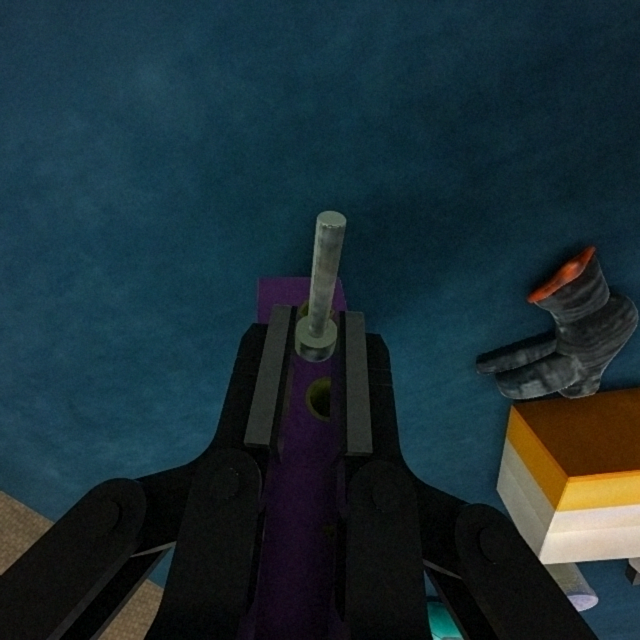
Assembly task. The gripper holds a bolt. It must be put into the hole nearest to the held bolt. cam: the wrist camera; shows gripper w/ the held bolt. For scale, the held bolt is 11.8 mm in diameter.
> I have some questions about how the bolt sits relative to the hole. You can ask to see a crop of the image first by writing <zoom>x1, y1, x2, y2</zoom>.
<zoom>140, 230, 390, 480</zoom>
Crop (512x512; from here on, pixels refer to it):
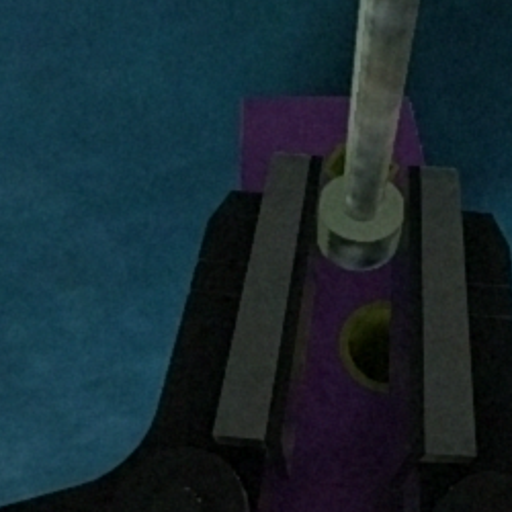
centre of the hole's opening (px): (387, 344)
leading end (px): (357, 237)
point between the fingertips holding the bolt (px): (358, 238)
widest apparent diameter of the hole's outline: 80 px
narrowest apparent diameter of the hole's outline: 73 px
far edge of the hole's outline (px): (393, 310)
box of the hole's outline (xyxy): [348, 309, 426, 383]
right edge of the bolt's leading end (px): (397, 245)
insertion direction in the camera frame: [-0.09, 0.64, 0.76]
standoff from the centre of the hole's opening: 30.1 mm
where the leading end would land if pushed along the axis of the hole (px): (344, 330)
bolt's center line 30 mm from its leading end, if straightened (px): (380, 76)
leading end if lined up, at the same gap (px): (412, 254)
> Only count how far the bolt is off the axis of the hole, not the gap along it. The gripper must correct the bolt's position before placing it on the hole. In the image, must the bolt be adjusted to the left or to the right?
To the right
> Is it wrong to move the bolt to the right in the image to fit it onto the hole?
No
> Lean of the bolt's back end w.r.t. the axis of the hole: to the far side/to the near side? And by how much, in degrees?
0 degrees
